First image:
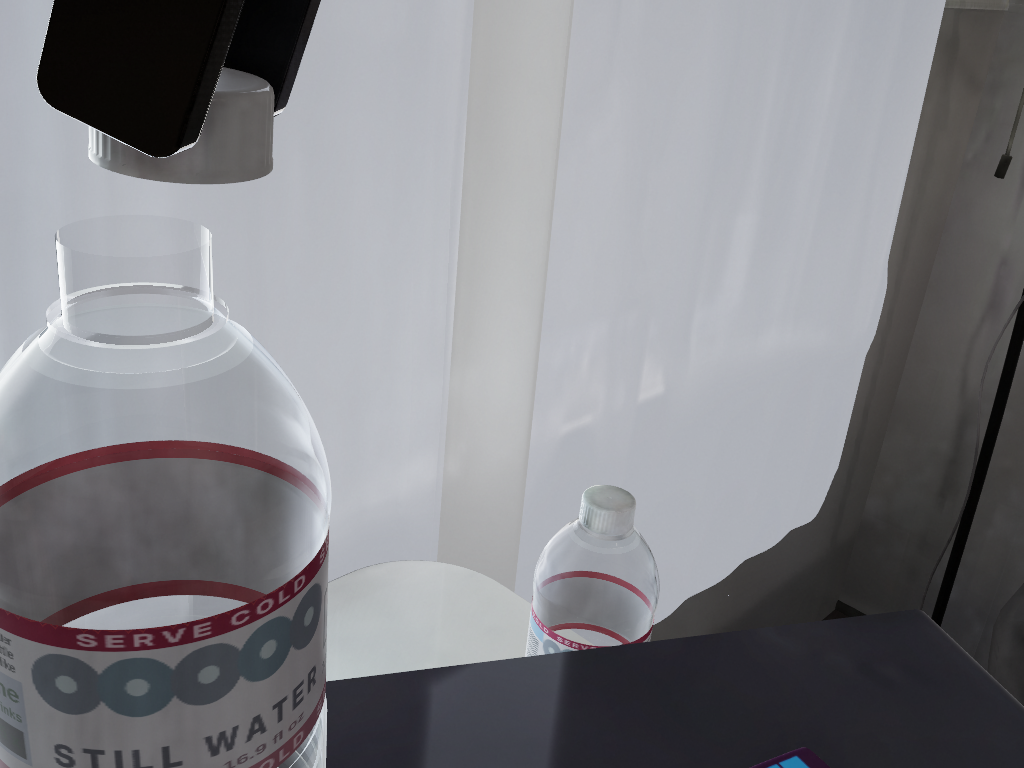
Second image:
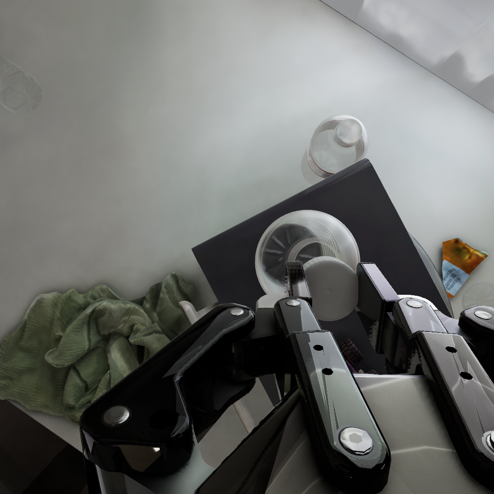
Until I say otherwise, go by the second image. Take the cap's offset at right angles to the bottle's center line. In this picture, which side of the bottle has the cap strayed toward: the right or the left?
It has strayed toward the right.
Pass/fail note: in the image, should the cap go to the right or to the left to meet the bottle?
To the left
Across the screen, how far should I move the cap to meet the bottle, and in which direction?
1 mm to the left
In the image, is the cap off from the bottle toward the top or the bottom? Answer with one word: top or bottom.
bottom
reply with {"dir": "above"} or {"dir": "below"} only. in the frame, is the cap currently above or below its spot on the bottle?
{"dir": "below"}
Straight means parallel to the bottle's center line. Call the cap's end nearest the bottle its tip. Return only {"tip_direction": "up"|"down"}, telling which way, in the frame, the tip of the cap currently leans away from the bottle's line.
{"tip_direction": "up"}
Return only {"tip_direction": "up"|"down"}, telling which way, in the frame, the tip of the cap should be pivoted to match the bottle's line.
{"tip_direction": "down"}
